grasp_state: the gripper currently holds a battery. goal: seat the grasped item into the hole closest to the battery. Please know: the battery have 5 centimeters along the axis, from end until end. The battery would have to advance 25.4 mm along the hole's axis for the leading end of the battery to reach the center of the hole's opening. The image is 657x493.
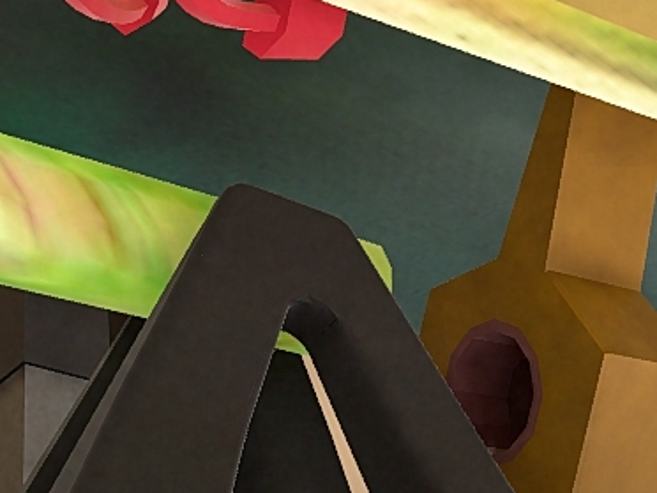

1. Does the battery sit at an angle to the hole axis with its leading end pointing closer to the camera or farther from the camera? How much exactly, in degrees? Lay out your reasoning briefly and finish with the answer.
Leading end at [363, 303]
30 mm back along its center line: [116, 238]
If it were straight, that would be at [116, 255]
The difference has a component of 4.4 px farther from the camera
At about 3.63 px/mm, that's 4.4 / 3.63 = 1.2 mm
Its back end leans asin(1.2 / 30) = 2° that way, so its leading end points closer to the camera
Answer: Closer, 2°
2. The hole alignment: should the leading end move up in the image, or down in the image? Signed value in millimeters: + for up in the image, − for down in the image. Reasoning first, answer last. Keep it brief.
Leading end at [363, 303], hole at [489, 391]
Gap along the axis ≈ 25.4 mm
Pushed straight in, it lands at [530, 335]
Its miss has a component of 62.1 px up in the image
Scale that way ≈ 8.13 px/mm
Offset = 62.1 / 8.13 = 7.6 mm
Answer: -7.6
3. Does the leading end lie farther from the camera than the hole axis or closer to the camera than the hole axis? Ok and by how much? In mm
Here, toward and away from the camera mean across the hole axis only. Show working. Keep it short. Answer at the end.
Leading end at [363, 303], hole at [489, 391]
Gap along the axis ≈ 25.4 mm
Pushed straight in, it lands at [530, 335]
Its miss has a component of 33.2 px closer to the camera
Scale that way ≈ 5.6 px/mm
Offset = 33.2 / 5.6 = 5.9 mm
Answer: Closer, 5.9 mm
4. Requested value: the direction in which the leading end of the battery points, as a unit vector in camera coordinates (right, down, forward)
[0.86, 0.29, 0.41]
